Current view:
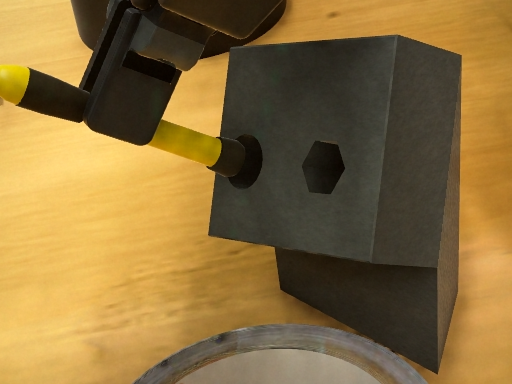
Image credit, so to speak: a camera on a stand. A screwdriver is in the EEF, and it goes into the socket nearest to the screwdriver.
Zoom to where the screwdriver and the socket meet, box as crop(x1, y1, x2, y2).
crop(150, 80, 300, 230)
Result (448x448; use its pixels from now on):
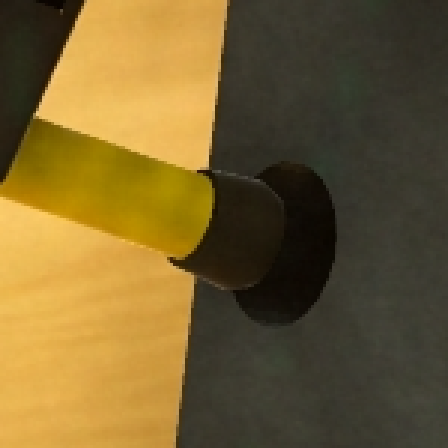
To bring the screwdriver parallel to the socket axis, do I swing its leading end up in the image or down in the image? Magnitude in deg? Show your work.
Leading end at (257, 240)
20 mm back along its center line: (103, 186)
If it were straight, that would be at (115, 218)
The difference has a component of 29.0 px up in the image
At about 9.34 px/mm, that's 29.0 / 9.34 = 3.1 mm
Its back end leans asin(3.1 / 20) = 9° that way, so its leading end points down in the image
So: 9 deg up
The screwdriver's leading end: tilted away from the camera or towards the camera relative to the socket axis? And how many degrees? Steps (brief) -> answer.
If it were straight, the screwdriver would be seen about 50° from end-on
It's seen about 62° from end-on
Its back end leans 62 - 50 = 12° away from the camera, so its leading end points towards the camera
So: 12 deg towards
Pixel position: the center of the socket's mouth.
(280, 244)
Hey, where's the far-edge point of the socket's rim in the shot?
(227, 236)
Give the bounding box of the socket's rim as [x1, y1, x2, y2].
[226, 161, 336, 327]
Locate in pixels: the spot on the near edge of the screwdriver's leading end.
(284, 242)
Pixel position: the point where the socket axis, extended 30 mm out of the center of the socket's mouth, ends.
(65, 210)
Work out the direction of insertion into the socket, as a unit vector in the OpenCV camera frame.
[0.74, 0.10, 0.66]
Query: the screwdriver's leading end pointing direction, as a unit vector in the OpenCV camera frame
[0.82, 0.27, 0.50]
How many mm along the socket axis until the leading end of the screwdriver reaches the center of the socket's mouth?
3.0 mm
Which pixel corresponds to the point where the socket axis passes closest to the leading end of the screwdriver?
(260, 241)
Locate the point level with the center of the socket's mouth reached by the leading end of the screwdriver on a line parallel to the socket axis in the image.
(277, 243)
